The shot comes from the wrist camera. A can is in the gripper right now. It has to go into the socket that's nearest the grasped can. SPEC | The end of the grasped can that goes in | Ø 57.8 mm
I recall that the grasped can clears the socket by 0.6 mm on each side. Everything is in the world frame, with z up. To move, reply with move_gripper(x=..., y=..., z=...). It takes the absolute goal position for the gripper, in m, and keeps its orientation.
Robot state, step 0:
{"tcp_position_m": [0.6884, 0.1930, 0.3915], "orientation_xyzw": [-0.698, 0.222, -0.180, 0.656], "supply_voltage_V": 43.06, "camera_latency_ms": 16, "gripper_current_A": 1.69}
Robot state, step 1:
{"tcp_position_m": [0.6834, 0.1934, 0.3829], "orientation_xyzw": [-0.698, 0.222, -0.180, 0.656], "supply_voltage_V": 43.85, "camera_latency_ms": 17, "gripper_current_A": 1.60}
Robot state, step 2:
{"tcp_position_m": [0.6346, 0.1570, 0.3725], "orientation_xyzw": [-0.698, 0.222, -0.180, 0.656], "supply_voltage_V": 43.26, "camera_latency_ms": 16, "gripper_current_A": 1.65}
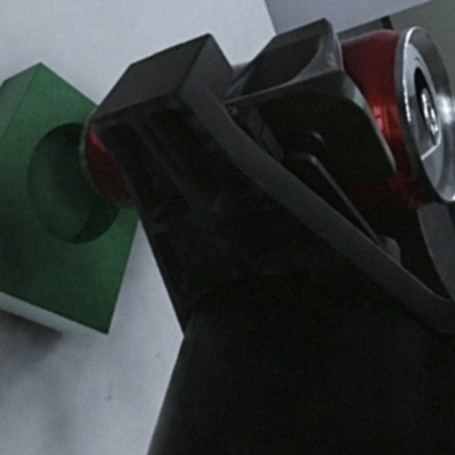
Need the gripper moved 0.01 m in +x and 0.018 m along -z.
move_gripper(x=0.6446, y=0.1570, z=0.3545)
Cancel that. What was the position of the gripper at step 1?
[0.6834, 0.1934, 0.3829]
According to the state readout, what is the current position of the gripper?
[0.6346, 0.1570, 0.3725]
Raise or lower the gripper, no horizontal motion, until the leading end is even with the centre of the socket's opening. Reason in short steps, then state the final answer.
Now at [0.6346, 0.1570, 0.3725]
Move by [0.0000, 0.0000, -0.0185]
x: 0.6346 + 0.0000 = 0.6346
y: 0.1570 + 0.0000 = 0.1570
z: 0.3725 - 0.0185 = 0.3540
=> move_gripper(x=0.6346, y=0.1570, z=0.3540)
